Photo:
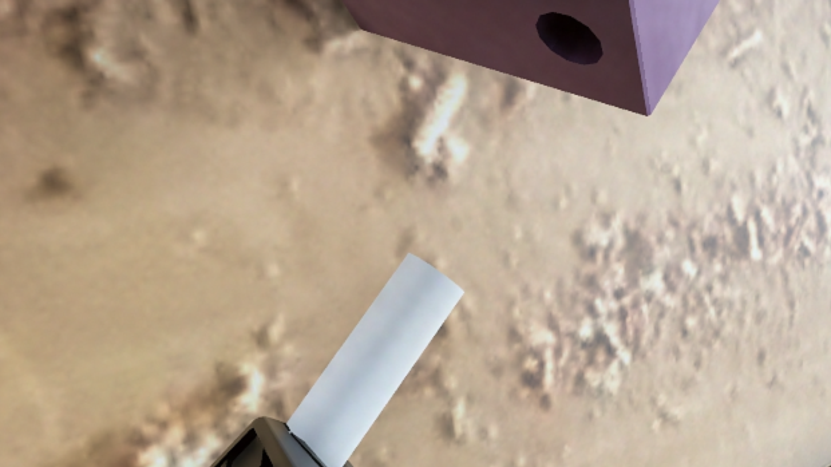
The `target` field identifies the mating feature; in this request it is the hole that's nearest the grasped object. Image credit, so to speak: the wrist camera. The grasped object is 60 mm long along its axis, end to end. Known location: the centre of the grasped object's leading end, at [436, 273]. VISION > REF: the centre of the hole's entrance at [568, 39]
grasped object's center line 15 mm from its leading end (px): [359, 382]
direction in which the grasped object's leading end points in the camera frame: [0.58, -0.81, 0.12]
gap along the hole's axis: 33.9 mm
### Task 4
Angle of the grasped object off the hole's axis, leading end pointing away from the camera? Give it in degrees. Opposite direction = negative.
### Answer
-3.3
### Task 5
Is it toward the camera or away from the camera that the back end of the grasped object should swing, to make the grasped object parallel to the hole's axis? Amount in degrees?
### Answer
3.3 degrees toward
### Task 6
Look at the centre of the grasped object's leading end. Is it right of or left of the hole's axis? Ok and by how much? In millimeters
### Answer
1.8 mm right
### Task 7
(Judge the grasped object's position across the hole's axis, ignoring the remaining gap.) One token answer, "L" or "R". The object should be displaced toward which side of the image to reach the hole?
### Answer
L
